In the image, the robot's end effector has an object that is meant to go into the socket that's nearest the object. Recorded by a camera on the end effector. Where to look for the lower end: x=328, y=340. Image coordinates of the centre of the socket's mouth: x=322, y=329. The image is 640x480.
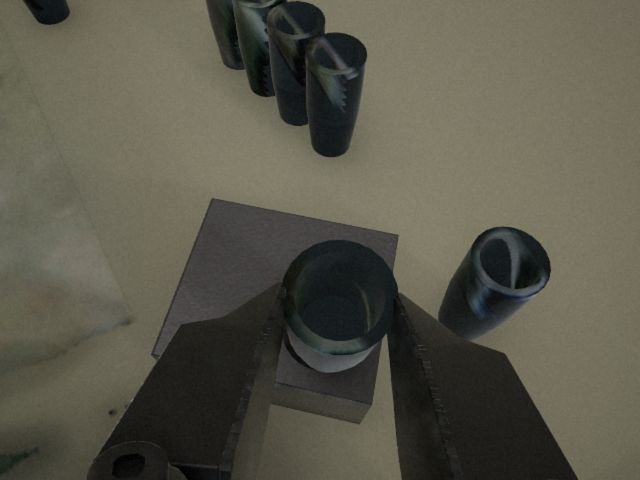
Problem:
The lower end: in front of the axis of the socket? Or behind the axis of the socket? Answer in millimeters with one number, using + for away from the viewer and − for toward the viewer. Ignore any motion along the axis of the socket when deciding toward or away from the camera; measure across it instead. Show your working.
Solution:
Lower end at x=328, y=340, socket at x=322, y=329
Gap along the axis ≈ 1.3 mm
Pushed straight in, it lands at x=328, y=341
Its miss has a component of 11.2 px toward the viewer
Scale that way ≈ 3.2 px/mm
Offset = 11.2 / 3.2 = 3.5 mm
Final answer: -3.5
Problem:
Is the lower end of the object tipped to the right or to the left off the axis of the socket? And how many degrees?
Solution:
1° left
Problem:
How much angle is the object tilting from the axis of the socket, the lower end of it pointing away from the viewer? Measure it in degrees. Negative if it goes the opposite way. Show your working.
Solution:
Lower end at x=328, y=340
50 mm back along its center line: x=339, y=297
If it were straight, that would be at x=337, y=269
The difference has a component of 27.5 px toward the viewer
At about 4.45 px/mm, that's 27.5 / 4.45 = 6.2 mm
Its tail end leans asin(6.2 / 50) = 7° that way, so its lower end points away from the viewer
Final answer: +7
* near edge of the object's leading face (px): x=325, y=373
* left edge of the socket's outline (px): x=282, y=325
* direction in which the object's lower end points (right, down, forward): [-0.03, 0.37, 0.93]
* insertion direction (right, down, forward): [-0.02, 0.48, 0.88]
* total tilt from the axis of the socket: 7°
